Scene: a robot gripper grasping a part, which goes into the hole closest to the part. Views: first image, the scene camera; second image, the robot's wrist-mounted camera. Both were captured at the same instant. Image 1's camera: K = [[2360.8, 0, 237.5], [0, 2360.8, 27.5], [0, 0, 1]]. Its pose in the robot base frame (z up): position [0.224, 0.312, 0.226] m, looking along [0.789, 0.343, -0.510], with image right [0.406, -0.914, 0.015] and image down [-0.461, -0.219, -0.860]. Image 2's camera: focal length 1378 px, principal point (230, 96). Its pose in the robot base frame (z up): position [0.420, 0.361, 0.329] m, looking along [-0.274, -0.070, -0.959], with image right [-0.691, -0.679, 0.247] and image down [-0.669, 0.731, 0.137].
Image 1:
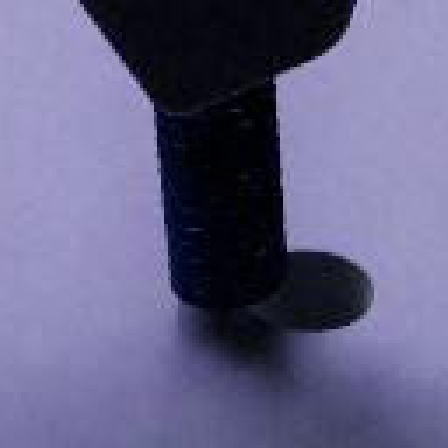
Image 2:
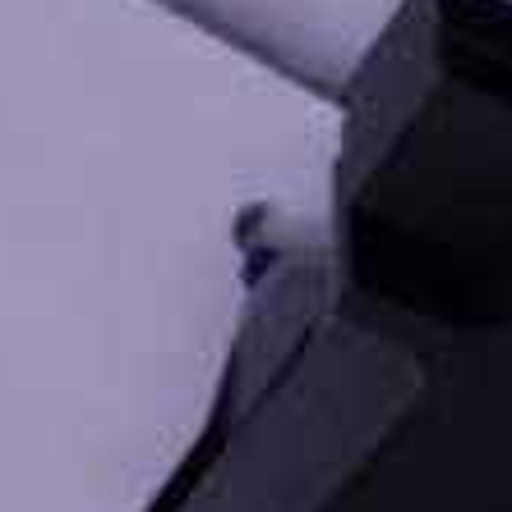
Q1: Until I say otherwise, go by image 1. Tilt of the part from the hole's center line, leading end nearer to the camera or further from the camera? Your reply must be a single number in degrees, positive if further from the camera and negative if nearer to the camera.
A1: 1
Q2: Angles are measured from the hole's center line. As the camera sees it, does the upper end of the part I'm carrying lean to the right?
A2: No
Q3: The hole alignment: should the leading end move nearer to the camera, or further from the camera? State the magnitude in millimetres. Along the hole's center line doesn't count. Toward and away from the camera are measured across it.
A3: further, 2.2 mm
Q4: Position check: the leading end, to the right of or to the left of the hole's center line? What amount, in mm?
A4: left, 5.4 mm
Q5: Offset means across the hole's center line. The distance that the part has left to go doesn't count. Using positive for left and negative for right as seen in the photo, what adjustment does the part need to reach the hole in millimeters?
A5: -5.4 mm
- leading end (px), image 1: (229, 276)
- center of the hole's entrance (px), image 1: (308, 288)
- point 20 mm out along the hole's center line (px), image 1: (318, 35)
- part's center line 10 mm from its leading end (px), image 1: (219, 152)
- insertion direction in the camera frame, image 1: [-0.02, 0.86, 0.51]
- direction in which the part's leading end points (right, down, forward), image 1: [0.06, 0.85, 0.52]
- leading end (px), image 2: (265, 270)
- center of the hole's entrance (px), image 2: (261, 230)
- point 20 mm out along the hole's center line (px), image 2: (299, 262)
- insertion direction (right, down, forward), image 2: [-0.25, -0.14, 0.96]
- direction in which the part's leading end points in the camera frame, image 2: [-0.23, -0.21, 0.95]
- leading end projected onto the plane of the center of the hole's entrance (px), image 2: (261, 266)
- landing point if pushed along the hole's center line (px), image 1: (228, 306)
